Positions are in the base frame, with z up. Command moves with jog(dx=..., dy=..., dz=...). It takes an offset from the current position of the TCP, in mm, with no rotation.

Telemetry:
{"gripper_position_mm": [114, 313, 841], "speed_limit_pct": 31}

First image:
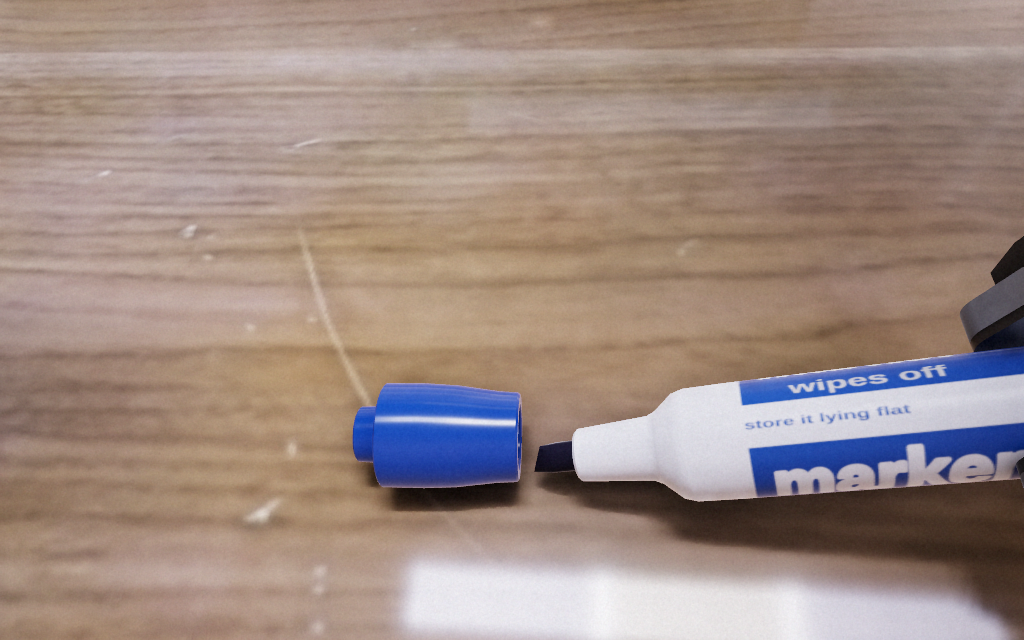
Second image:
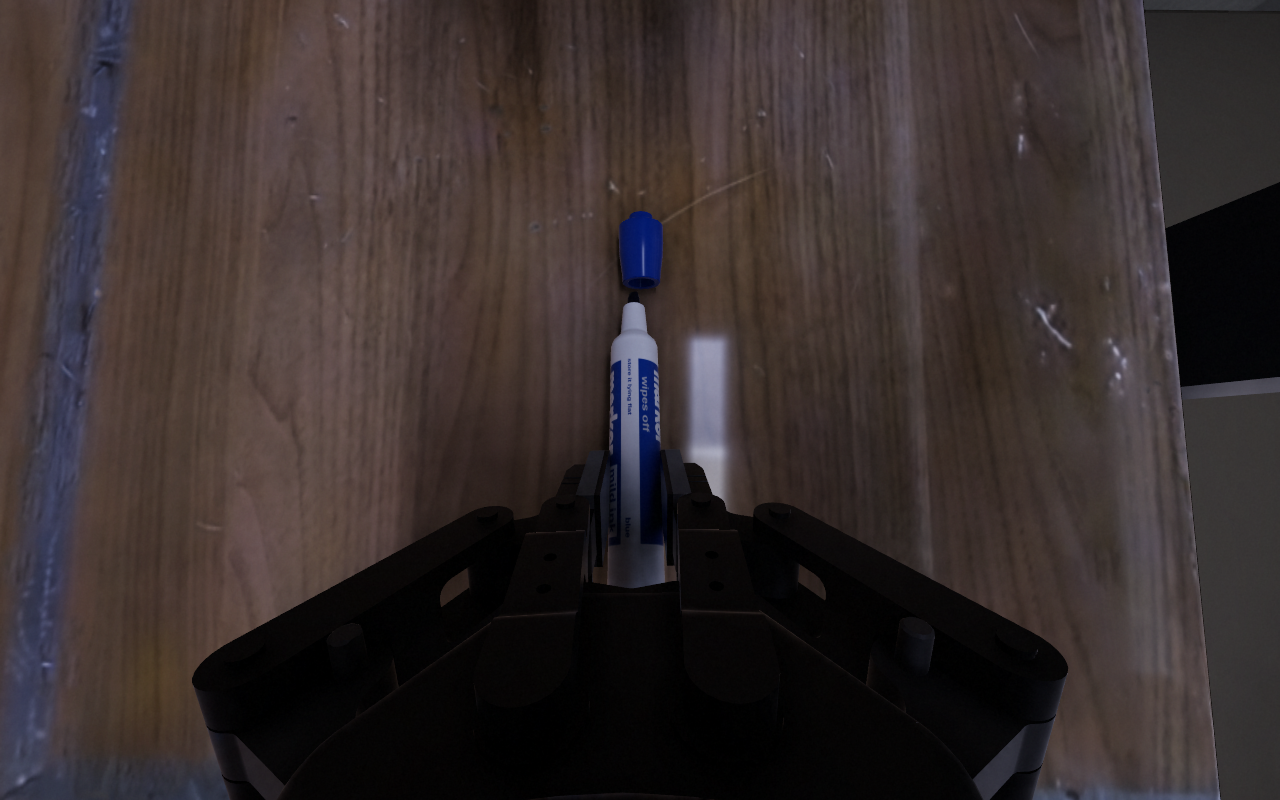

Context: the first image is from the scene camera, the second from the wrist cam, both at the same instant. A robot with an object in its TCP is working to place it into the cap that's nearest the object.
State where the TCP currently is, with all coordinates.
[114, 313, 841]
